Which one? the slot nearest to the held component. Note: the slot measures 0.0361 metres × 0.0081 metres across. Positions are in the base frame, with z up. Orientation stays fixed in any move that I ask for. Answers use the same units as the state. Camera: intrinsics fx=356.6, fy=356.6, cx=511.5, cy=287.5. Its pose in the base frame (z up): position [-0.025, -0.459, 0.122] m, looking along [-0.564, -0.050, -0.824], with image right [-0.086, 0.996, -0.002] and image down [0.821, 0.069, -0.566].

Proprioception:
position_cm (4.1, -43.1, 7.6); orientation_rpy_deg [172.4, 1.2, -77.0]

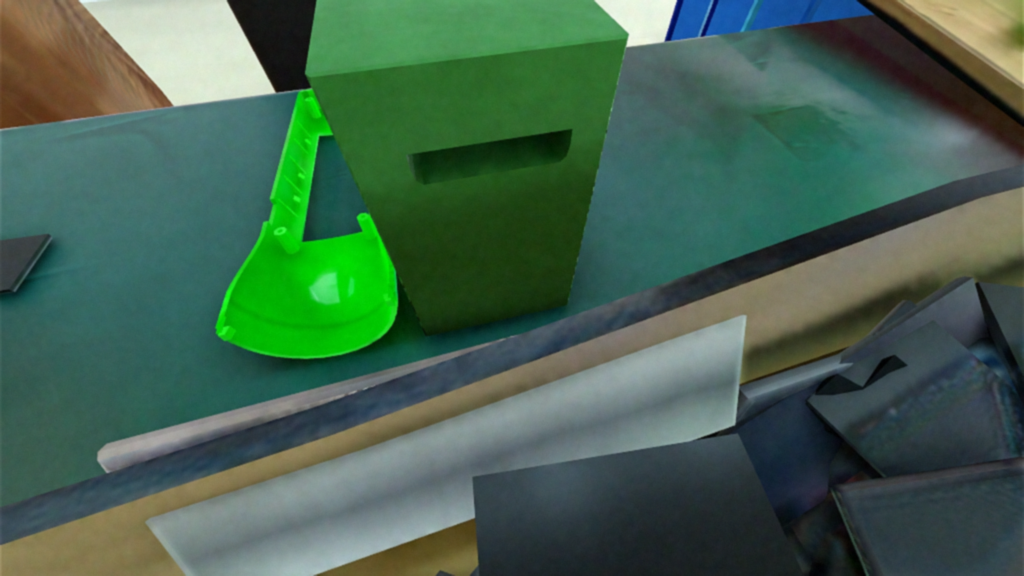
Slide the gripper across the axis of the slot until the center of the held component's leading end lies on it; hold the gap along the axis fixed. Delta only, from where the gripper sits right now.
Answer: (0.0, 0.0, -0.3)
